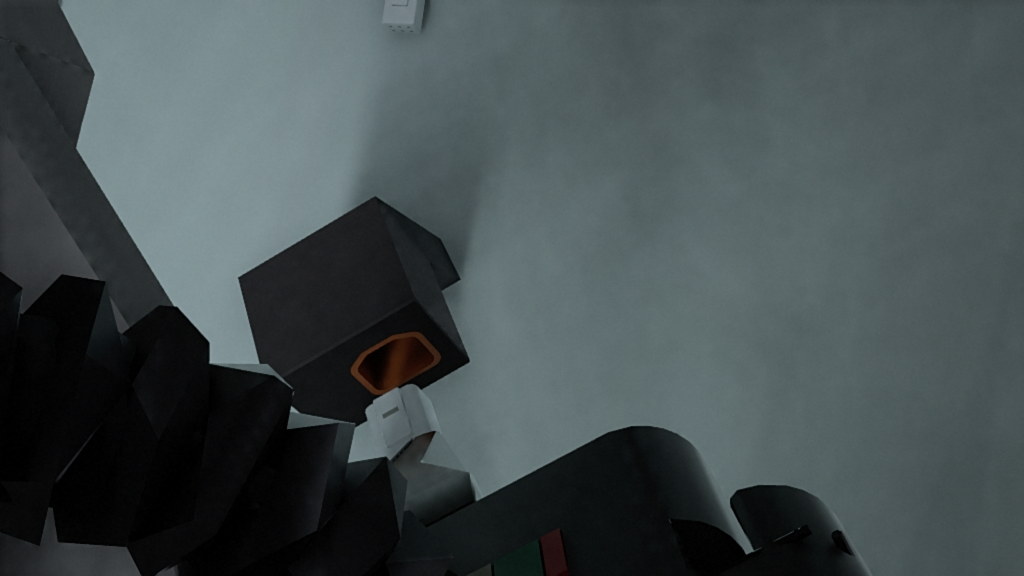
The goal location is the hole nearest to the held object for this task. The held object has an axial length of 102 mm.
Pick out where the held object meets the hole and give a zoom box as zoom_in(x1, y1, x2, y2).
zoom_in(290, 300, 450, 460)
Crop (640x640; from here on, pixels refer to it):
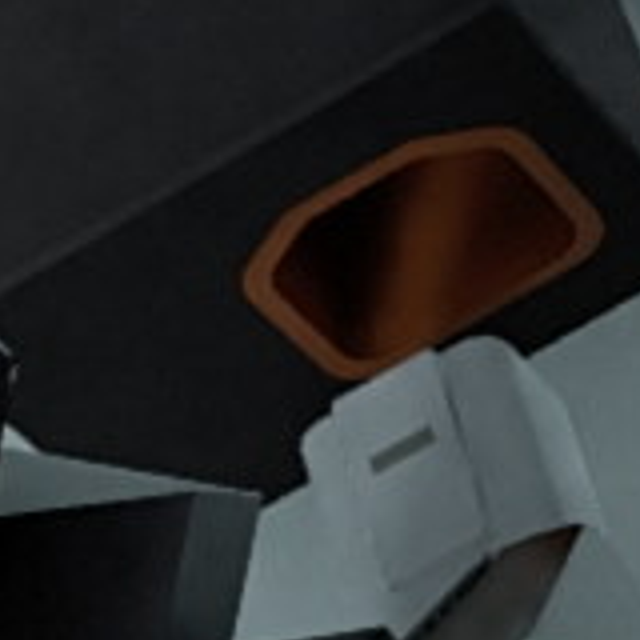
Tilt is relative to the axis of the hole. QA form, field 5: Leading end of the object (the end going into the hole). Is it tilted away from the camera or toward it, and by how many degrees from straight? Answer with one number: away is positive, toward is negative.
3°
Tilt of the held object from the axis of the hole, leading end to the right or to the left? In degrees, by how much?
1 degree right
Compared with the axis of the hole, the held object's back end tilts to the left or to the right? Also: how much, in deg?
1 degree left
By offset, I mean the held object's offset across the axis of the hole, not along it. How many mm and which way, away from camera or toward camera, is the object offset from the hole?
1.6 mm away from the camera.
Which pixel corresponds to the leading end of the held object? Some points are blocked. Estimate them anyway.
x=433, y=427
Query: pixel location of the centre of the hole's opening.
x=425, y=255
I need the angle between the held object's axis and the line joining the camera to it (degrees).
51
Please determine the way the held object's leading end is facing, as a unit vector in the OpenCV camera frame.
[-0.30, -0.67, 0.68]
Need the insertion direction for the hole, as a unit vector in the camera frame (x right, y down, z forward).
[-0.33, -0.69, 0.64]
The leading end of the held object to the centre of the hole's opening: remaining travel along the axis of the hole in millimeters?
7.5 mm
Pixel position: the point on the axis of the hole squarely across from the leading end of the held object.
x=472, y=388
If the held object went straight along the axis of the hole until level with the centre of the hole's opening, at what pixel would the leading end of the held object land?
x=387, y=294
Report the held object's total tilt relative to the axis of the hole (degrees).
3
